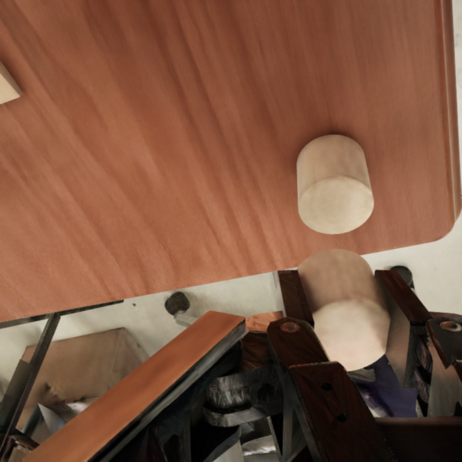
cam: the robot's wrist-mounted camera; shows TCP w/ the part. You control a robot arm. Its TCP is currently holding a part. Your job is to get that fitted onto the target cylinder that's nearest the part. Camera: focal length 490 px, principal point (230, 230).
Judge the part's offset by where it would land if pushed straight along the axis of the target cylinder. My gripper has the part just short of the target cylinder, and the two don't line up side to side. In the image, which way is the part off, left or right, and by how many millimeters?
Left, 4.7 mm

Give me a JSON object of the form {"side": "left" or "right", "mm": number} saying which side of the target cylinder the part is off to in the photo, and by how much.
{"side": "left", "mm": 4.7}

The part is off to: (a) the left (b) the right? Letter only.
a

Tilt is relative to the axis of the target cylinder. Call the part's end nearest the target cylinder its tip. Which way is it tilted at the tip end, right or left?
left

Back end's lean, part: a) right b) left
a

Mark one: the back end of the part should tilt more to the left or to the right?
left

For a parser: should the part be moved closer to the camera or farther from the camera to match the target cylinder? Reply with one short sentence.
It should be moved closer to the camera.

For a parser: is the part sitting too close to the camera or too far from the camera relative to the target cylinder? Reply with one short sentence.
It is too far from the camera.

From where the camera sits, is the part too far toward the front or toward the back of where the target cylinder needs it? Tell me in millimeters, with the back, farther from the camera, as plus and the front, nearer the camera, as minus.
+9.7 mm

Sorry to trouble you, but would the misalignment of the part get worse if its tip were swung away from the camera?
Yes

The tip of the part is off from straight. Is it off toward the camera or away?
away
